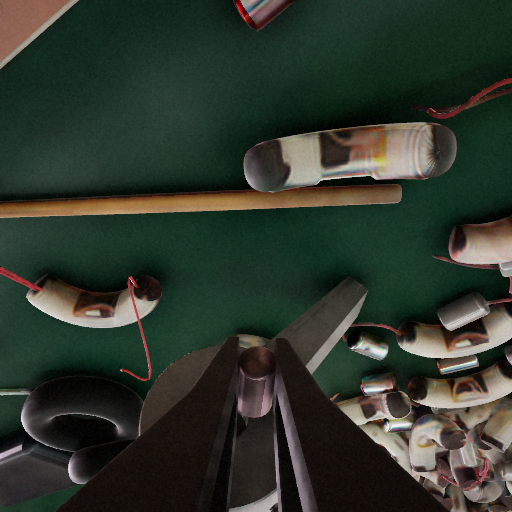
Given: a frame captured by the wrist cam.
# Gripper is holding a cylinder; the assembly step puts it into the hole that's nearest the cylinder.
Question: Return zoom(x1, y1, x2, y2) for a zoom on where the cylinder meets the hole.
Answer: zoom(130, 310, 320, 500)
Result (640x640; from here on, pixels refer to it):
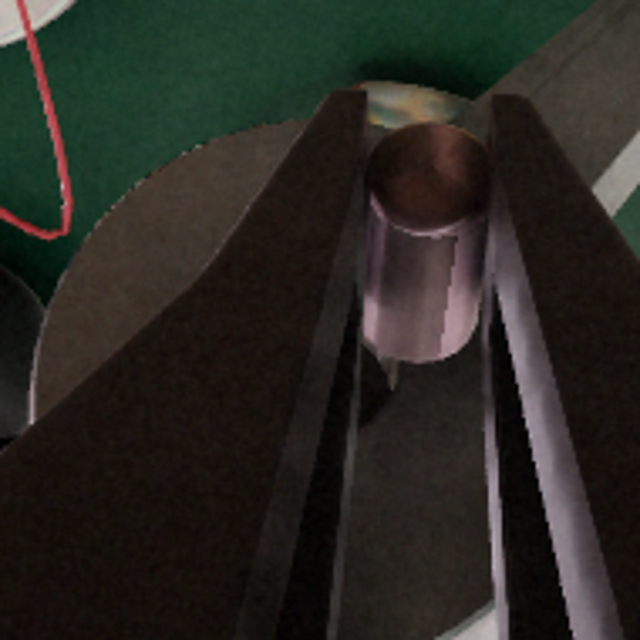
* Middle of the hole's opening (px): (316, 357)
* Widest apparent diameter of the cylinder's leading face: 124 px
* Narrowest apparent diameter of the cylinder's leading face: 107 px
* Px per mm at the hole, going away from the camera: 10.5
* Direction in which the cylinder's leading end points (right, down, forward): [-0.08, 0.81, 0.58]
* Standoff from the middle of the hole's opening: 13 mm
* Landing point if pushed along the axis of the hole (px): (406, 370)
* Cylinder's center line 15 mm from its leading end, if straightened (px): (427, 226)
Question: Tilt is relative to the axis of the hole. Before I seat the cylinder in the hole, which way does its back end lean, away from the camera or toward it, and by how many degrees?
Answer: Away from the camera, by 10 degrees.
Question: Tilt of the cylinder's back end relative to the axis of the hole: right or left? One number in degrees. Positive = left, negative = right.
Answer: 0
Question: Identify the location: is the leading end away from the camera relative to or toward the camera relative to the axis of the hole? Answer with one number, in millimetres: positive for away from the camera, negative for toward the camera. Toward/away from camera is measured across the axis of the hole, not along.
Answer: -1
